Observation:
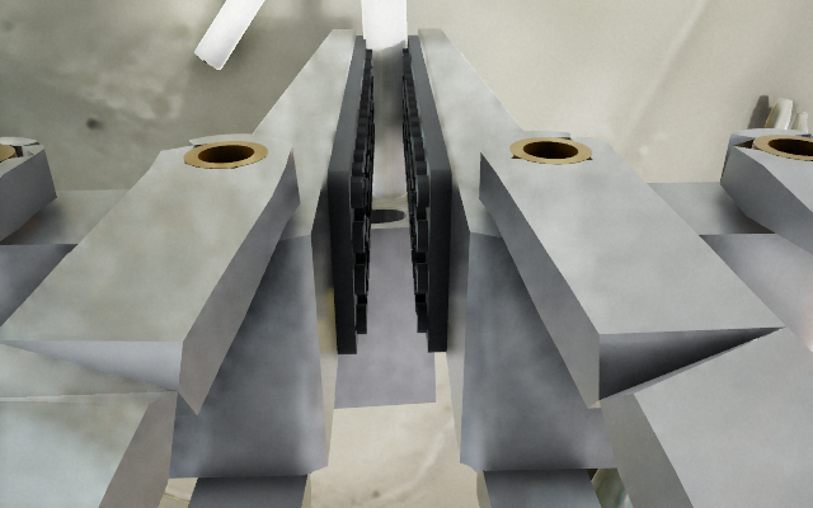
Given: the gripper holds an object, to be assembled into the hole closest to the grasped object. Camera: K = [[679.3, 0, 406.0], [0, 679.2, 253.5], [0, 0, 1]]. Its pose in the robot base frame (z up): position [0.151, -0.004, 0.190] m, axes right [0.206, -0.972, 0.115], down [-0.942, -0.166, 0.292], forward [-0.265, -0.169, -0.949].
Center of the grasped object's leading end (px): (390, 192)
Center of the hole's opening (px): (372, 216)
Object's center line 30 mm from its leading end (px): (385, 52)
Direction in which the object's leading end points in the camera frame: [0.01, 0.80, 0.60]
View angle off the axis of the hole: 76°
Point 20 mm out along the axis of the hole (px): (367, 115)
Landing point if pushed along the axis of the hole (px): (391, 207)
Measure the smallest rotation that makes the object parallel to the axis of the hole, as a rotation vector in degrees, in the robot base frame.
[-5, 19, -1]
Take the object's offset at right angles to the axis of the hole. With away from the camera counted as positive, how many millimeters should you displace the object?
-7.2 mm
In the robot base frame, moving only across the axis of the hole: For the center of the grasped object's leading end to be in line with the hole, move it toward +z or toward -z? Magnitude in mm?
+z, 6.9 mm
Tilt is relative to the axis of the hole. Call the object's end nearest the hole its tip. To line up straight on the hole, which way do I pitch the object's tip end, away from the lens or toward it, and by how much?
Toward the lens, 20°
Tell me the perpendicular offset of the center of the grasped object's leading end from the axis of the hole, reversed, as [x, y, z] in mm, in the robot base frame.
[-1.1, 4.2, 6.9]
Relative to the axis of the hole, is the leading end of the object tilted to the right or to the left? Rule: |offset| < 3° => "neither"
neither
